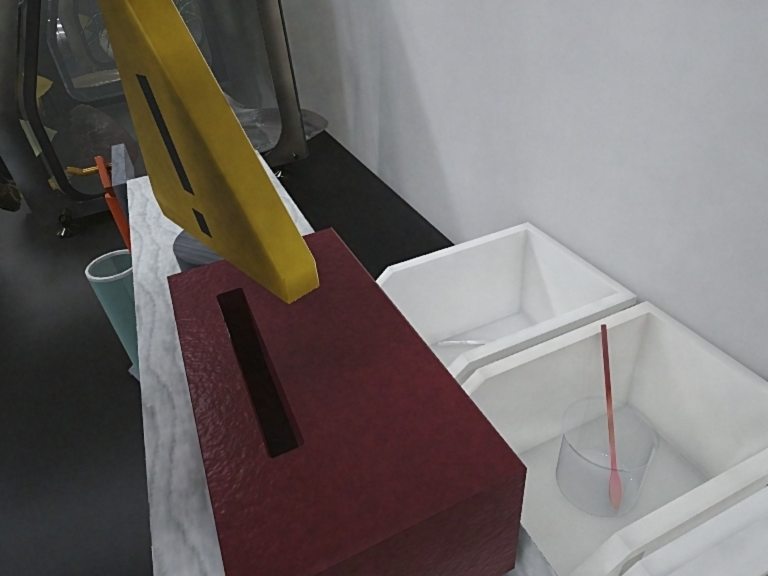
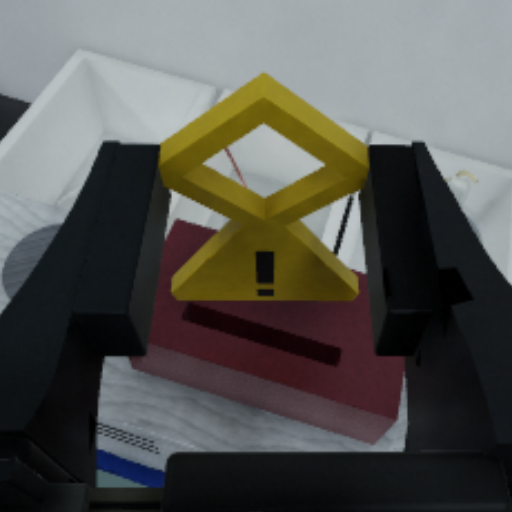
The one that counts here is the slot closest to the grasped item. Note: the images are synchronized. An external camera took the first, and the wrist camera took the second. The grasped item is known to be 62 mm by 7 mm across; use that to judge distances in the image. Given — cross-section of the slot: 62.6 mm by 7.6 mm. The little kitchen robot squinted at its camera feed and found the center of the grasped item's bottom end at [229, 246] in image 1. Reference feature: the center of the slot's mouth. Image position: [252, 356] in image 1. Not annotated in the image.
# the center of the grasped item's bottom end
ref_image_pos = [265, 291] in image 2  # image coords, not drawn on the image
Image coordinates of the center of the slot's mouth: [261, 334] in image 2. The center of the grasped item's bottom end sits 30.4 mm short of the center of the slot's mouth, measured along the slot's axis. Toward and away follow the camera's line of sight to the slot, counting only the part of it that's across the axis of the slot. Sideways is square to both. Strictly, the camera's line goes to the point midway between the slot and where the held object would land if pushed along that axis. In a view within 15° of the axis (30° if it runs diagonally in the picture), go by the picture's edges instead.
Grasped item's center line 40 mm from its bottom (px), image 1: [150, 44]
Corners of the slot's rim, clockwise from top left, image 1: [215, 295], [241, 287], [305, 444], [269, 459]
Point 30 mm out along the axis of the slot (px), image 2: [266, 299]
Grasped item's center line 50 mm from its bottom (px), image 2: [264, 214]
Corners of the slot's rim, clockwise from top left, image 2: [187, 302], [342, 348], [338, 367], [180, 319]
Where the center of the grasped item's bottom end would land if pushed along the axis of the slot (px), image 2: [260, 327]
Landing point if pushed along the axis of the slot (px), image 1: [262, 350]
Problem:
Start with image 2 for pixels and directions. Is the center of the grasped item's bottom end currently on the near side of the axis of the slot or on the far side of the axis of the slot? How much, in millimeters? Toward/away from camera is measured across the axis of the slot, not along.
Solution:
Far side, 2.7 mm
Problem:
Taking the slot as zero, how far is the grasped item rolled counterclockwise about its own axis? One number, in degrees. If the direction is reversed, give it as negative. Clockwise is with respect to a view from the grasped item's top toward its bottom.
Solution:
+16
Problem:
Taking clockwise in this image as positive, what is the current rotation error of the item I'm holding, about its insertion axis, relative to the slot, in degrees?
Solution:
-16°
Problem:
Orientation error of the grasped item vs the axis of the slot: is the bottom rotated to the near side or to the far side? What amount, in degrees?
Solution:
Far side, 3 degrees
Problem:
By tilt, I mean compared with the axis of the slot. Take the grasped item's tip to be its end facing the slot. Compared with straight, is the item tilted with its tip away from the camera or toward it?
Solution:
It's tilted with its tip away from the camera.
